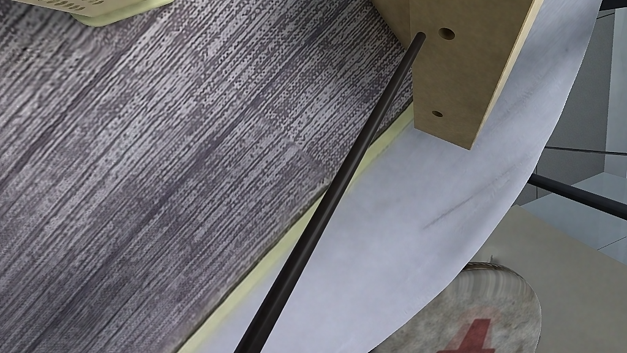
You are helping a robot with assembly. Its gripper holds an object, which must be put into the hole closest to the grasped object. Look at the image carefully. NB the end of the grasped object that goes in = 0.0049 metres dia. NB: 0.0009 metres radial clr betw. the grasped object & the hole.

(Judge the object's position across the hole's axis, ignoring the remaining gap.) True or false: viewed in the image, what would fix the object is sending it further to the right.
True
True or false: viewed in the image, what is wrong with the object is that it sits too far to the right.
False
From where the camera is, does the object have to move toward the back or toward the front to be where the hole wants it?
back
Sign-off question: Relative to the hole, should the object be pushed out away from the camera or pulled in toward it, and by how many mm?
Out away from the camera, 12 mm
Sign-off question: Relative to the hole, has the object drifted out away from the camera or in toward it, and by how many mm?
In toward the camera, 12 mm
